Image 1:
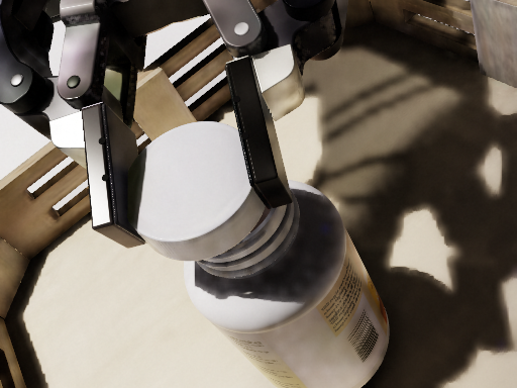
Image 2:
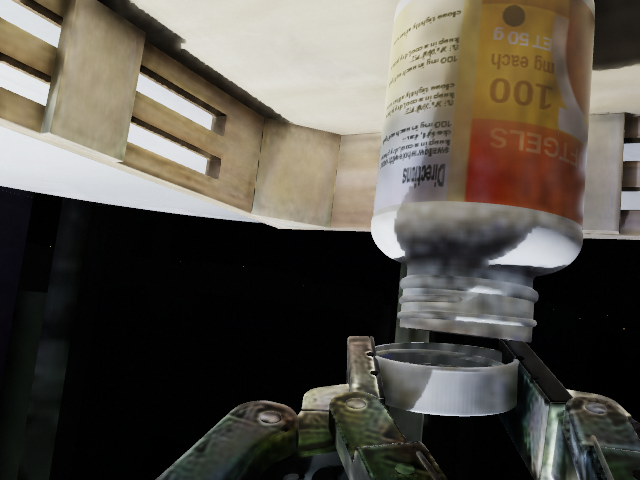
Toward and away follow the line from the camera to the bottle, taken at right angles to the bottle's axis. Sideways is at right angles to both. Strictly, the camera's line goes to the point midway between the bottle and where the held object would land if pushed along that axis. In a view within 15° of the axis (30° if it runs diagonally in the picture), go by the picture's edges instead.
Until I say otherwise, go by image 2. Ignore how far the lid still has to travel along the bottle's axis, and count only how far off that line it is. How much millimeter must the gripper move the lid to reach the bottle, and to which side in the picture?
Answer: 5.4 mm to the right
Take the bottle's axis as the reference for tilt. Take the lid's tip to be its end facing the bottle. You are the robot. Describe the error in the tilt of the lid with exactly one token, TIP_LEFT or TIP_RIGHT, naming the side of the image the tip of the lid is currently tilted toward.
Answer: TIP_LEFT
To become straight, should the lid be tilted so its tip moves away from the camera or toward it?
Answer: It should be tilted so its tip moves away from the camera.
